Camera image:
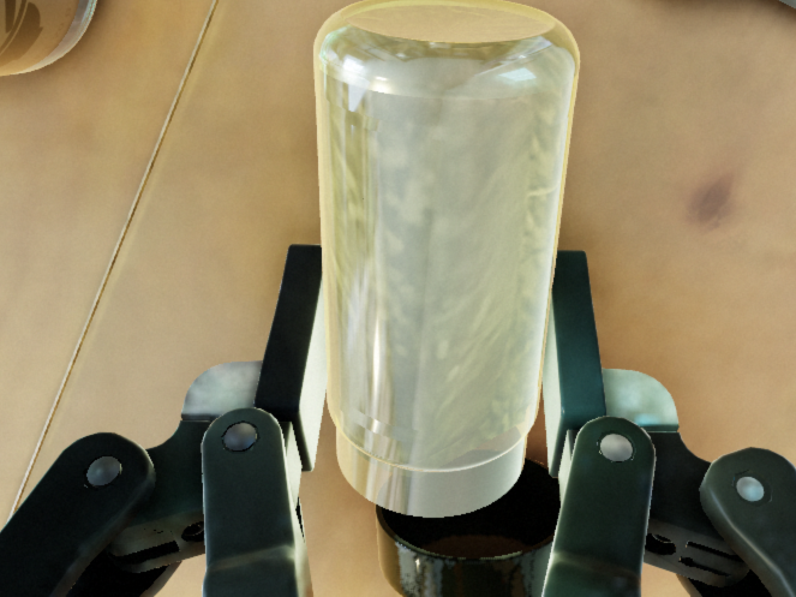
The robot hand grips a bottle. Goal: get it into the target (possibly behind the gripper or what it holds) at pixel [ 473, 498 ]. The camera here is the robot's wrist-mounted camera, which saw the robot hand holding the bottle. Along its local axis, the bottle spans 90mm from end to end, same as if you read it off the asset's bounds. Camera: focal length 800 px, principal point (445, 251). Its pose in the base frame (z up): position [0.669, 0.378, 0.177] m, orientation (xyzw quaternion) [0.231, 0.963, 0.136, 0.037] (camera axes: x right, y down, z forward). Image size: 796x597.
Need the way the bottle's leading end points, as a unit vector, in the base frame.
[0.48, 0.85, -0.21]

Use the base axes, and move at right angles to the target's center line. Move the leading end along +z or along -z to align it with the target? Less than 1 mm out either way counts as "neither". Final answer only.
-z

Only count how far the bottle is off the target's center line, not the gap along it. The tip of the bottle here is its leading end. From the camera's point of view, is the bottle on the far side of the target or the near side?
The near side

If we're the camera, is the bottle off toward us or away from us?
toward us

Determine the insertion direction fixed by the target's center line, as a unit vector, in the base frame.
[0.43, 0.90, 0.01]

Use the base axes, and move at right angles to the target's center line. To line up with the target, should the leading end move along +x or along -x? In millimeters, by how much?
-x, 8 mm

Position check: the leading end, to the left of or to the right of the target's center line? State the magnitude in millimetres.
left, 9 mm

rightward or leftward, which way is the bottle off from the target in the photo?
leftward

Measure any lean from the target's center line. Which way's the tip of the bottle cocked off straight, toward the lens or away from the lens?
Away

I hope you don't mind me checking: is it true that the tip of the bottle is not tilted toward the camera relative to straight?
Yes
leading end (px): (431, 445)
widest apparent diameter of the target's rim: 188 px
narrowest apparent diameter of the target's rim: 108 px
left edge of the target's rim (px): (380, 501)
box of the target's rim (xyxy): [380, 450, 568, 558]
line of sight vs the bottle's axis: 48°
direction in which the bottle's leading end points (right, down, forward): [-0.04, 0.88, 0.48]
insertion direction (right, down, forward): [0.03, 0.96, 0.27]
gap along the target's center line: 16 mm
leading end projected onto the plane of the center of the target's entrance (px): (433, 509)
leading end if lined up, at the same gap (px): (472, 435)
